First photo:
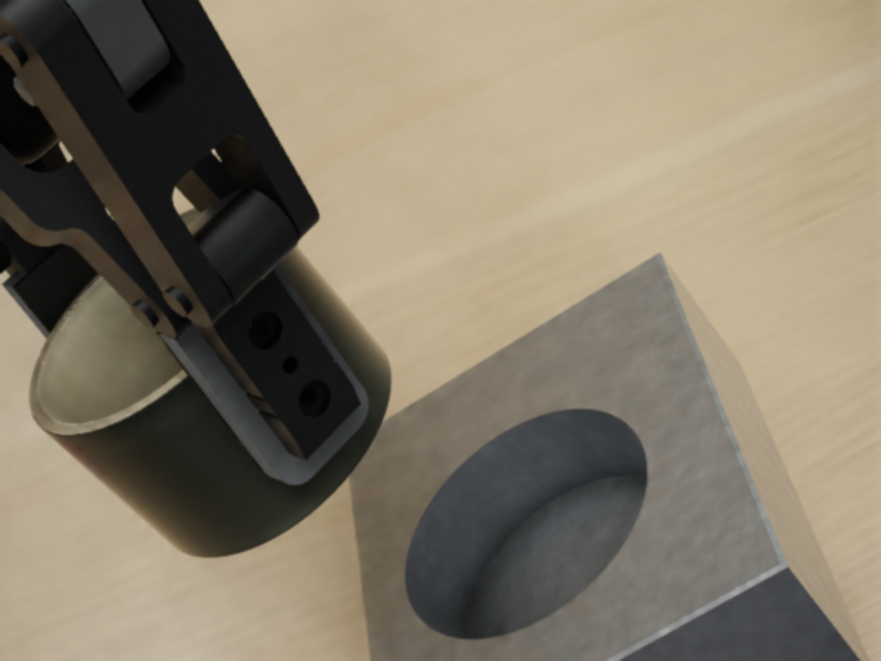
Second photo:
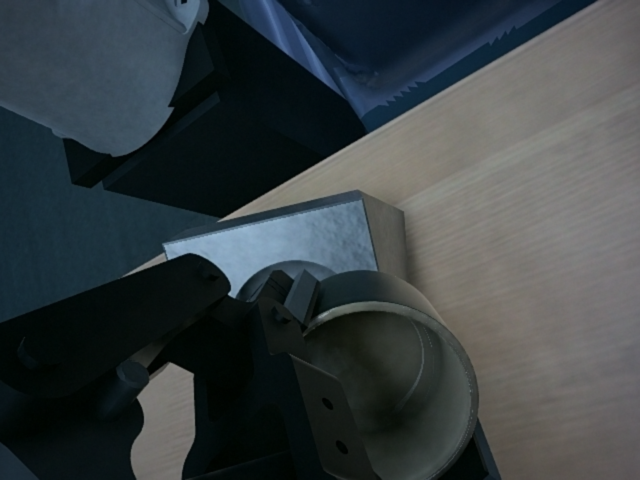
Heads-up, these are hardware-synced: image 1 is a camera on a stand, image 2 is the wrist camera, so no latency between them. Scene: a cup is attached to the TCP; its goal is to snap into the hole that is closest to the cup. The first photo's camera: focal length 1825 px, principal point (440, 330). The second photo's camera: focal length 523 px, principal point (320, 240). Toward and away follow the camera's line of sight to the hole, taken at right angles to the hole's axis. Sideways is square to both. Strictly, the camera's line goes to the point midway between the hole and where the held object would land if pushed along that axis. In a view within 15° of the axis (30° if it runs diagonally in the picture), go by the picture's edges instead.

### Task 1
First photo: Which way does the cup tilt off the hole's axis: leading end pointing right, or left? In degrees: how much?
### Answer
0°
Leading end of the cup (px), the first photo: (275, 442)
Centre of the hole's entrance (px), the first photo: (522, 519)
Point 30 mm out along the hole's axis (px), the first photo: (442, 428)
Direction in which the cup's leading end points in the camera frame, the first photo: [0.55, 0.65, 0.53]
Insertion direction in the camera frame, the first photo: [0.55, 0.65, 0.52]
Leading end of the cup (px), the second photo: (361, 349)
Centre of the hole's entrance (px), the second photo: (296, 325)
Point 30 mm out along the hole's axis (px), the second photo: (292, 352)
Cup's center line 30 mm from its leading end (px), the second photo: (368, 390)
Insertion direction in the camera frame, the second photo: [0.01, -0.18, 0.98]
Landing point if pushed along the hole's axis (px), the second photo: (353, 305)
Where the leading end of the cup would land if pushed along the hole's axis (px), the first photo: (419, 591)
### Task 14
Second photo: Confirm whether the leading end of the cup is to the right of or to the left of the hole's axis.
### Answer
Right
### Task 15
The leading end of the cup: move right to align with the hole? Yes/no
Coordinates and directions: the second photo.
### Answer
No
